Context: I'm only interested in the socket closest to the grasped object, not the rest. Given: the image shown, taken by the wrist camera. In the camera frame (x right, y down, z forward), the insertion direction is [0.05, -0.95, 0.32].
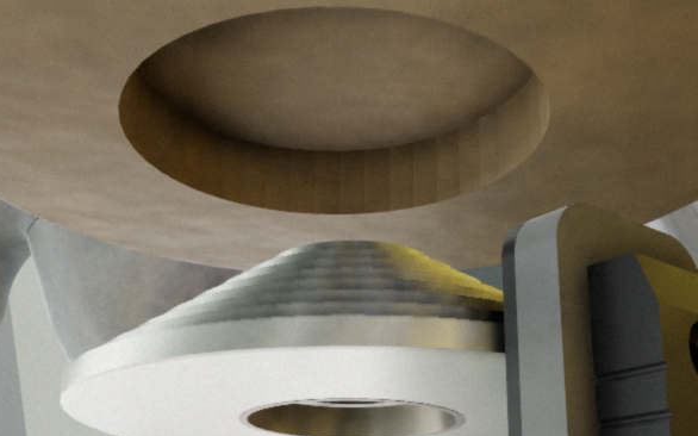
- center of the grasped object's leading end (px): [349, 269]
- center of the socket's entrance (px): [329, 131]
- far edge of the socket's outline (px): [329, 214]
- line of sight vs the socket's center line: 62.1°
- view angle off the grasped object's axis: 70.8°
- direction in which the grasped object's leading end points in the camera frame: [0.03, -0.95, 0.31]
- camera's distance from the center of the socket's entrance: 14.8 cm
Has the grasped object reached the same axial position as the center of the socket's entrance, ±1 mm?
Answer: no
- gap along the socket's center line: 23.0 mm
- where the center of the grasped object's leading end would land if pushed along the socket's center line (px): [352, 120]
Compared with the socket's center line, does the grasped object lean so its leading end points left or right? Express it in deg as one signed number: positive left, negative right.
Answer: 1.3
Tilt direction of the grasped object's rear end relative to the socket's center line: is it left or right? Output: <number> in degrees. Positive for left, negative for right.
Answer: -1.3
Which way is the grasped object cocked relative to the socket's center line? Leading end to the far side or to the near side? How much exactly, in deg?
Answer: 0.8° to the near side
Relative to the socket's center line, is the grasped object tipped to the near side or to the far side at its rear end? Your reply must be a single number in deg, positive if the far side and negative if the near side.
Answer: 0.8
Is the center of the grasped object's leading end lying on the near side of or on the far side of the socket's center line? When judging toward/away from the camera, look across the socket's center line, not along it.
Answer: near side
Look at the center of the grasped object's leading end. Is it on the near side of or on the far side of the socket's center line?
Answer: near side
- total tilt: 1.5°
